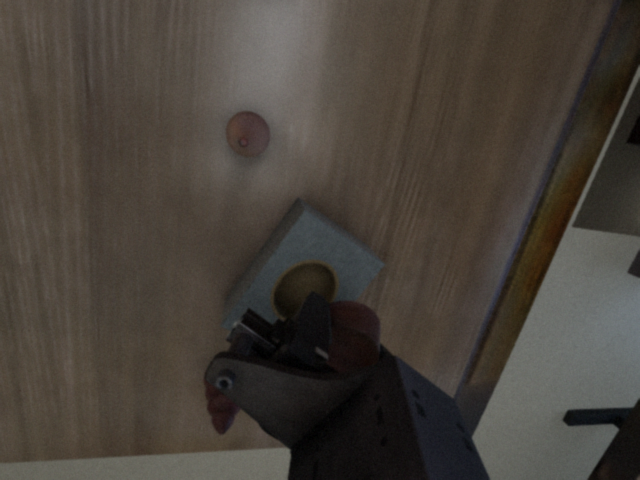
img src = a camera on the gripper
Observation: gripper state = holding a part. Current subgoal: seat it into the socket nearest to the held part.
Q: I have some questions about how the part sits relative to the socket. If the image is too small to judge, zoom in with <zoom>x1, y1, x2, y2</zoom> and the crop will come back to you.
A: <zoom>210, 230, 400, 420</zoom>
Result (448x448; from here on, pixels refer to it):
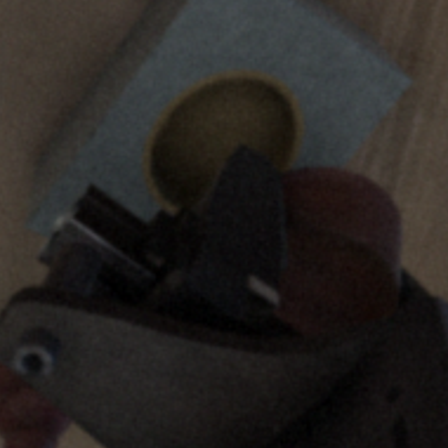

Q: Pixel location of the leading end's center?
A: (315, 232)

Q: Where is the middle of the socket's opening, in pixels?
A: (224, 147)

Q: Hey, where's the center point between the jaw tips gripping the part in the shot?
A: (307, 243)

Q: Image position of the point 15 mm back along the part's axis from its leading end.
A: (305, 286)

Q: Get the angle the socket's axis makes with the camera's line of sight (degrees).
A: 31°

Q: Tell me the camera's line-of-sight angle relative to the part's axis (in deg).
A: 46°

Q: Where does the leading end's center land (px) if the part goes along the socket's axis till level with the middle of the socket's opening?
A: (279, 146)

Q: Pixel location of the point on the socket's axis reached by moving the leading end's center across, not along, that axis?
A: (248, 236)

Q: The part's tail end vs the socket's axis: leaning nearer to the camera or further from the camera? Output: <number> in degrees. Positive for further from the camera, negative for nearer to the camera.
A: 2

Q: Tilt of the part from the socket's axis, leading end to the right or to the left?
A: Right

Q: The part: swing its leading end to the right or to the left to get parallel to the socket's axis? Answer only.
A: Left

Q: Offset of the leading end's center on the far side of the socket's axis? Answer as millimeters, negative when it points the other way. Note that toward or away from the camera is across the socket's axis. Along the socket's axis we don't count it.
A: 5.4

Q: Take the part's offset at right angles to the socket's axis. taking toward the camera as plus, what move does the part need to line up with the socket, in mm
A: +5.4 mm

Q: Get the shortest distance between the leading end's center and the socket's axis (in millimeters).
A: 14.8 mm

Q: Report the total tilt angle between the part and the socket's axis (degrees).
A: 24°
